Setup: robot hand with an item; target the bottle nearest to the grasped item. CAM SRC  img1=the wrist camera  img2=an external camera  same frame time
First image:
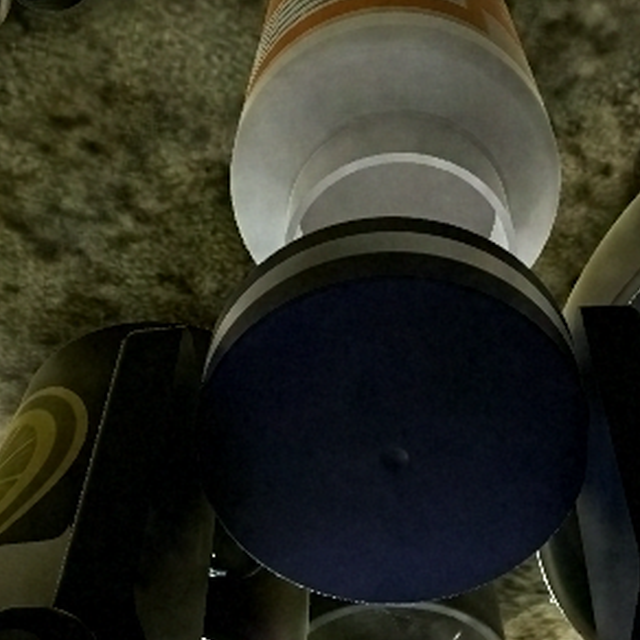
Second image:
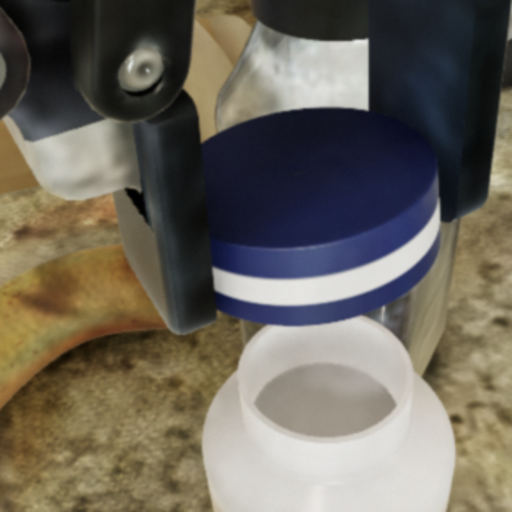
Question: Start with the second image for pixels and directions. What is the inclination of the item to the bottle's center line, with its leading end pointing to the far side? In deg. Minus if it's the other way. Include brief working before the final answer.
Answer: Leading end at (304, 242)
10 mm back along its center line: (299, 188)
If it were straight, that would be at (303, 192)
The difference has a component of 4.0 px to the far side
At about 4.16 px/mm, that's 4.0 / 4.16 = 1.0 mm
Its tail end leans asin(1.0 / 10) = 6° that way, so its leading end points to the near side
Answer: -6

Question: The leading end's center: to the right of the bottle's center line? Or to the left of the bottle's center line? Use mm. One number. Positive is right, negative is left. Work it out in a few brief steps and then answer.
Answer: Leading end at (304, 242), bottle at (323, 371)
Gap along the axis ≈ 31.0 mm
Pushed straight on, it lands at (309, 367)
Its miss has a component of 14.0 px left
Scale that way ≈ 5.53 px/mm
Offset = 14.0 / 5.53 = 2.5 mm
Answer: -2.5

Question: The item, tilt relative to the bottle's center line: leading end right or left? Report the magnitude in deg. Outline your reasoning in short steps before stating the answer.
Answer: Leading end at (304, 242)
10 mm back along its center line: (299, 188)
If it were straight, that would be at (303, 192)
The difference has a component of 3.8 px left
At about 6.82 px/mm, that's 3.8 / 6.82 = 0.6 mm
Its tail end leans asin(0.6 / 10) = 3° that way, so its leading end points right
Answer: Right, 3°

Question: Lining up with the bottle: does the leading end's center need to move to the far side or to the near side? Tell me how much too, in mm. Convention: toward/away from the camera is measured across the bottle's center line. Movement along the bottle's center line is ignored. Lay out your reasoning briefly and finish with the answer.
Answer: The second image: leading end at (304, 242), bottle at (323, 371)
The first image: leading end at (392, 389), bottle at (400, 263)
Let g be the gap along the axis, d the offset away from the second image's camera, and s the offset to the right in the second image
s ≈ -2.5 mm
In the second image it looks 20.2 mm out along the axis: 0.63 g + 0.78 d + 0.01 s = 20.2
In the first image it looks 13.5 mm out along the axis: 0.49 g - 0.75 d + 0.45 s = 13.5
Solving: g = 31.1 mm, d = 0.8 mm
Answer: Near side, 0.8 mm
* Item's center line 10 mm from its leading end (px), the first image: (393, 440)
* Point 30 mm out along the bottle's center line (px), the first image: (408, 398)
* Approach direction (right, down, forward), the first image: [-0.04, -0.63, 0.77]
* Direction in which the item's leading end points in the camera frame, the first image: [-0.04, -0.54, 0.84]
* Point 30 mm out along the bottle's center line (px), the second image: (321, 250)
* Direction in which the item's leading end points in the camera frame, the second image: [0.21, 0.76, 0.62]
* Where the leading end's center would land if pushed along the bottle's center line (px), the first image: (386, 251)

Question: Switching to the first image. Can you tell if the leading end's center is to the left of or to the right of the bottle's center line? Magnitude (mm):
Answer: Left, 1.7 mm

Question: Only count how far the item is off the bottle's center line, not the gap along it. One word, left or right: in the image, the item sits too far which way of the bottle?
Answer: left
